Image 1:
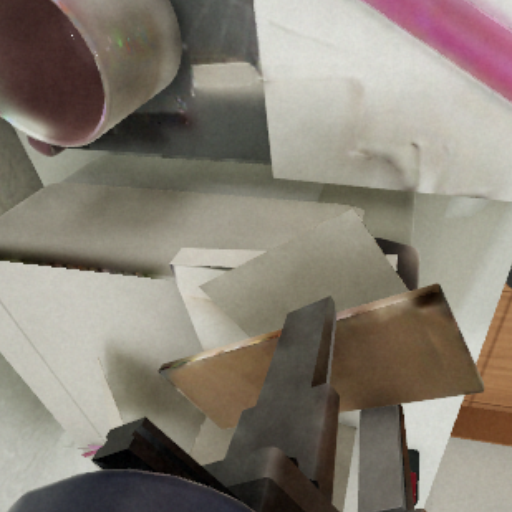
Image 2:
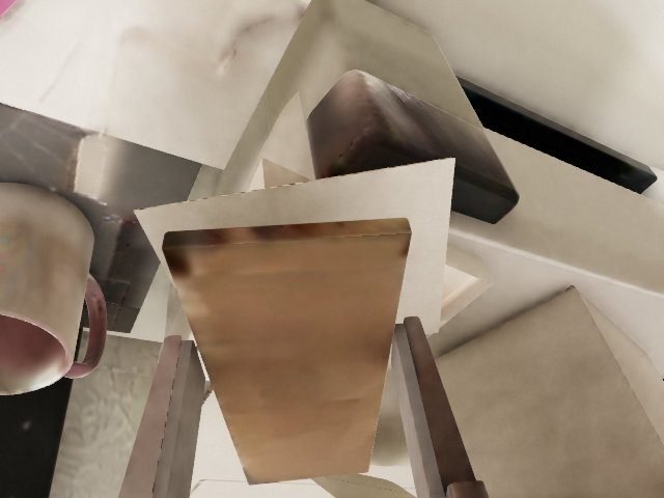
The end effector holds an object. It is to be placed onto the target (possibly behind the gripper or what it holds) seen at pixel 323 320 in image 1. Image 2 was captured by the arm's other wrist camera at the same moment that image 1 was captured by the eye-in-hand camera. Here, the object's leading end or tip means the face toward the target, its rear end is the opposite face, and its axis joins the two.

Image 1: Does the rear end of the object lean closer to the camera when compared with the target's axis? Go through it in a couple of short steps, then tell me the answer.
Leading end at (306, 371)
10 mm back along its center line: (301, 388)
If it were straight, that would be at (301, 389)
The difference has a component of 0.8 px closer to the camera
At about 1.32 px/mm, that's 0.8 / 1.32 = 0.6 mm
Its rear end leans asin(0.6 / 10) = 3° that way, so its leading end points farther from the camera
So: Yes

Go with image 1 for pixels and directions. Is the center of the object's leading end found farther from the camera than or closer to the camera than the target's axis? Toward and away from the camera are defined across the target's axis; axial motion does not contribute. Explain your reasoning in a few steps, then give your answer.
Image 1: leading end at (306, 371), target at (323, 320)
Image 2: leading end at (303, 382), target at (315, 283)
Let g be the gap along the axis, d the offset away from image 1's camera, and s the offset to the right in image 1
s ≈ -1.4 mm
In image 1 it looks 24.1 mm out along the axis: 0.72 g + 0.69 d = 24.1
In image 2 it looks -8.1 mm across the axis (right is positive): 0.72 d + 0.69 s = -8.1
Solving: g = 43.0 mm, d = -9.9 mm
So: Closer

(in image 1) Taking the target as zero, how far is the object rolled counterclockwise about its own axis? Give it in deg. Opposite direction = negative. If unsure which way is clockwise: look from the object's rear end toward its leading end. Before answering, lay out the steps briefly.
Across its leading end, its midline runs from (194, 396) to (463, 336)
Matched to the target, that would run from (202, 403) to (457, 323)
So it's rolled about 5° clockwise
So: -5

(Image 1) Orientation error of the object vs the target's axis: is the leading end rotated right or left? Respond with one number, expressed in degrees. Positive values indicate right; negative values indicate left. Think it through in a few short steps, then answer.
Leading end at (306, 371)
10 mm back along its center line: (301, 388)
If it were straight, that would be at (301, 389)
The difference has a component of 0.5 px left
At about 2.32 px/mm, that's 0.5 / 2.32 = 0.2 mm
Its rear end leans asin(0.2 / 10) = 1° that way, so its leading end points right
So: 1
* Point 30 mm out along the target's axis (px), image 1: (311, 362)
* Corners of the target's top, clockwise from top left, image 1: (197, 286), (352, 207), (451, 354), (304, 392)
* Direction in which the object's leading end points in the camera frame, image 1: [0.20, -0.61, 0.76]
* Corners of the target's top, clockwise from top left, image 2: (132, 210), (456, 156), (439, 332), (217, 370)
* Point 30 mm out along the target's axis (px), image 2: (325, 352)
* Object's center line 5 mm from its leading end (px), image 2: (303, 396)
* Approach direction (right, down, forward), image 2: [-0.13, -0.74, 0.66]
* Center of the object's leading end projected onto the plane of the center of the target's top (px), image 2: (291, 276)
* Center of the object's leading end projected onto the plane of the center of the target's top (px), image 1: (324, 306)

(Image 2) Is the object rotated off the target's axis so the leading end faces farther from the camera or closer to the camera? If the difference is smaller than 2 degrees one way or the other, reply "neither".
neither

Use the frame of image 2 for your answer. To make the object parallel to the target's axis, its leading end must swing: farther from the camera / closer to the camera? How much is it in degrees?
1 degree closer
